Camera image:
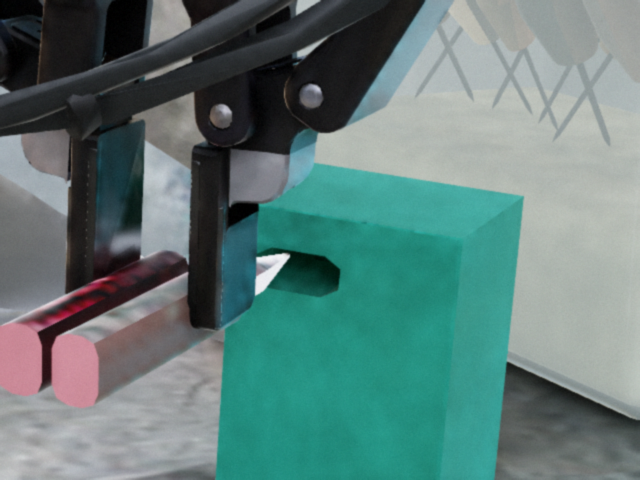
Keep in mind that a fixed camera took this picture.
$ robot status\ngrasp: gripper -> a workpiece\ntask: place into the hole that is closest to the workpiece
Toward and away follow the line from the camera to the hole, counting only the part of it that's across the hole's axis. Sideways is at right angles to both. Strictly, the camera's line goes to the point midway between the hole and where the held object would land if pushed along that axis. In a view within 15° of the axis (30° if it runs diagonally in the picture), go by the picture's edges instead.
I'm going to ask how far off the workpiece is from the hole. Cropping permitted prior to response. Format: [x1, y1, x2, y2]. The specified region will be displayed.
[50, 90, 400, 440]
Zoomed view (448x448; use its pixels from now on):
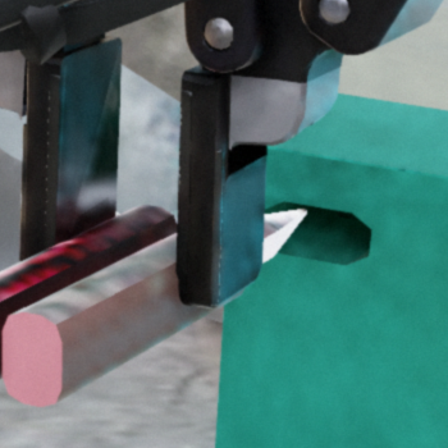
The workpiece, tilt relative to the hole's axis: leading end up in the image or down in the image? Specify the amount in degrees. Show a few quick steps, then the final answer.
Leading end at (278, 206)
50 mm back along its center line: (157, 269)
If it were straight, that would be at (156, 273)
The difference has a component of 2.6 px up in the image
At about 6.08 px/mm, that's 2.6 / 6.08 = 0.4 mm
Its back end leans asin(0.4 / 50) = 0° that way
=> 0°
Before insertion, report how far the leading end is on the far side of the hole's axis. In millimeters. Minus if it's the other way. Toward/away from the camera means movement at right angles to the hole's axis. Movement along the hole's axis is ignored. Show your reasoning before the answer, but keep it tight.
Leading end at (278, 206), hole at (315, 233)
Gap along the axis ≈ 3.4 mm
Pushed straight in, it lands at (285, 202)
Its miss has a component of 10.5 px farther from the camera
Scale that way ≈ 4.83 px/mm
Offset = 10.5 / 4.83 = 2.2 mm
=> 2.2
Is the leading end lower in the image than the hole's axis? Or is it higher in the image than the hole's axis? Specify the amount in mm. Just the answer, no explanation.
7.6 mm higher
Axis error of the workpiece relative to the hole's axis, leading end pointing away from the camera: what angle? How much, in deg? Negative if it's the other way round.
0
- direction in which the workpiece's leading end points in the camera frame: [0.37, -0.20, 0.91]
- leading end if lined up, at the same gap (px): (307, 237)
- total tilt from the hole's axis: 1°
